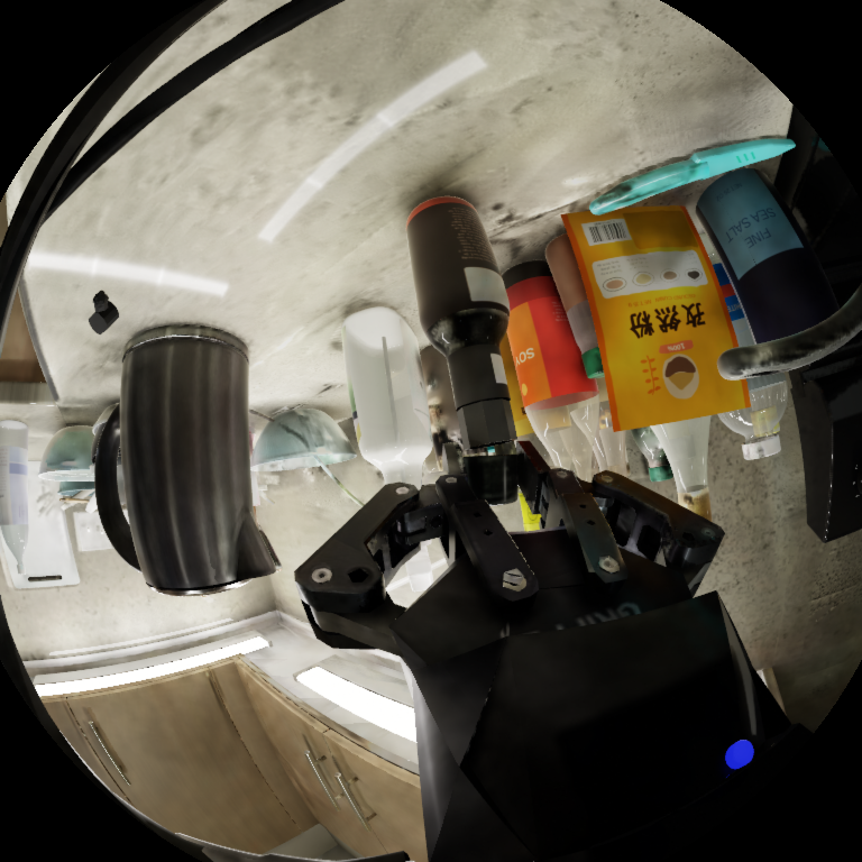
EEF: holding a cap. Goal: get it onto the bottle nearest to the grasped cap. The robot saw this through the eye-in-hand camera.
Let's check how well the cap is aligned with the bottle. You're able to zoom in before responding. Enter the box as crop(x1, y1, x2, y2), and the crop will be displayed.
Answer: crop(420, 420, 540, 540)
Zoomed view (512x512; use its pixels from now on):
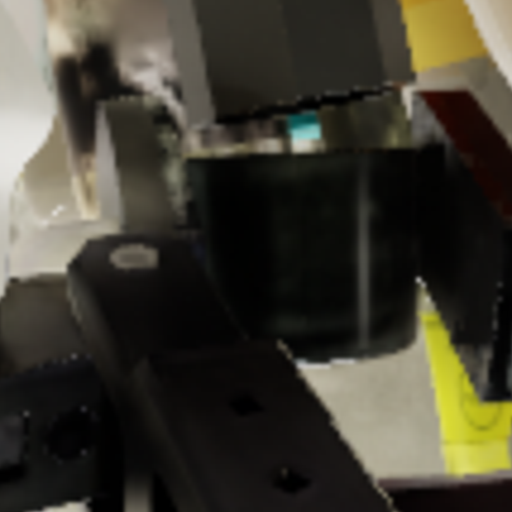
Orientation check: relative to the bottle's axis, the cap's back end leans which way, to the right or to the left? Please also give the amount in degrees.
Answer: 8 deg left
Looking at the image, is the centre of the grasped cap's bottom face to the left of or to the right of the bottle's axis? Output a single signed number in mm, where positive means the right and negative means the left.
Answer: -4
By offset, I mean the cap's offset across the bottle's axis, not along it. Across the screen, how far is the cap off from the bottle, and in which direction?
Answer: 4 mm to the left
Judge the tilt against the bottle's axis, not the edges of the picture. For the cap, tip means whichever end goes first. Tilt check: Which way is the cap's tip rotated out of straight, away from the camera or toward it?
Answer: The tip is rotated 3° toward the camera.
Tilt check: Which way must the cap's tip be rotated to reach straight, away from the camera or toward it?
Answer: The tip must be rotated 3° away from the camera.
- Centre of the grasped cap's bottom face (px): (280, 151)
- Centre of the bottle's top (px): (302, 106)
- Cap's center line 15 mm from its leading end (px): (285, 274)
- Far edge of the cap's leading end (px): (282, 149)
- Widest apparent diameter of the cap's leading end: 270 px
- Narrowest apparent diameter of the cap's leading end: 5 px
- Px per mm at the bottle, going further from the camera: 0.5
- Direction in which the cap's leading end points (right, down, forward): [-0.04, -1.00, 0.06]
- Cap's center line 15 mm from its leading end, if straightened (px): (302, 272)
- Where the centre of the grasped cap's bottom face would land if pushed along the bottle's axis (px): (273, 112)
